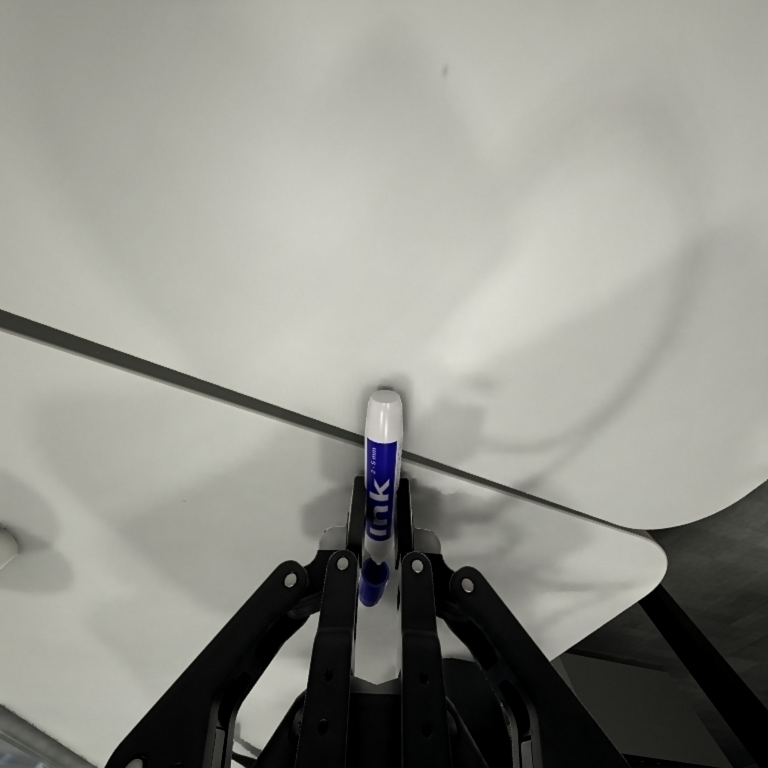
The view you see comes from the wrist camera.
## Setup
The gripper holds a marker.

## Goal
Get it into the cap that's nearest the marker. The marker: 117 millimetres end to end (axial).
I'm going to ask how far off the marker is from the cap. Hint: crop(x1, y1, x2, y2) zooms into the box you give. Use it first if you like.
crop(320, 510, 420, 610)
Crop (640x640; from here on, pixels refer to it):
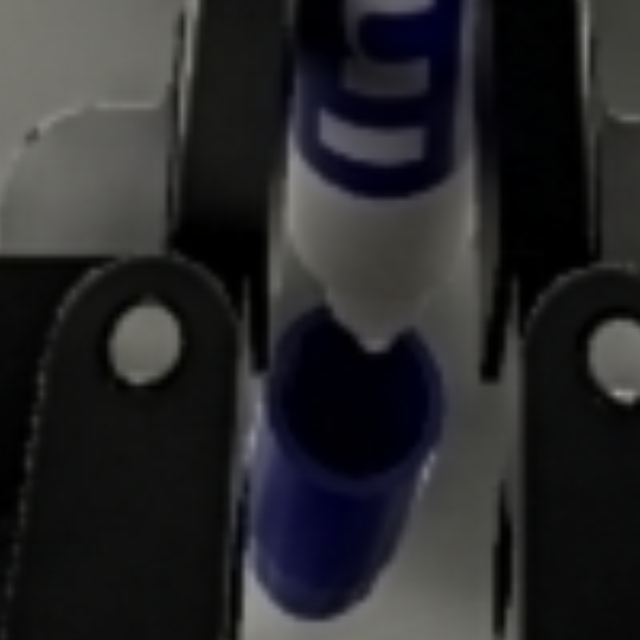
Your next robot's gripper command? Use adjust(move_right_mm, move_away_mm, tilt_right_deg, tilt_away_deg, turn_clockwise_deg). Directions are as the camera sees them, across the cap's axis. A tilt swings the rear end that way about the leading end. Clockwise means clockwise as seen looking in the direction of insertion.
adjust(-0.3, 0.0, 8, 3, 0)
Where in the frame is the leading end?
(375, 330)
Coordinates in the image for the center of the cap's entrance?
(354, 393)
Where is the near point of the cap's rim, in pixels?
(333, 471)
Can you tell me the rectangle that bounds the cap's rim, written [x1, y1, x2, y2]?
[281, 316, 427, 476]
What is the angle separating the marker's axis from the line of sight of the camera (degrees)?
31
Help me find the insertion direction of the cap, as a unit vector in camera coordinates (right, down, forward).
[-0.18, 0.89, 0.41]
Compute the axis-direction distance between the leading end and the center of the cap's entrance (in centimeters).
1.0
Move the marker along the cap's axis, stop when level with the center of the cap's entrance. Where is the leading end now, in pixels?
(357, 394)
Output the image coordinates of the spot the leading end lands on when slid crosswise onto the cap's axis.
(372, 328)
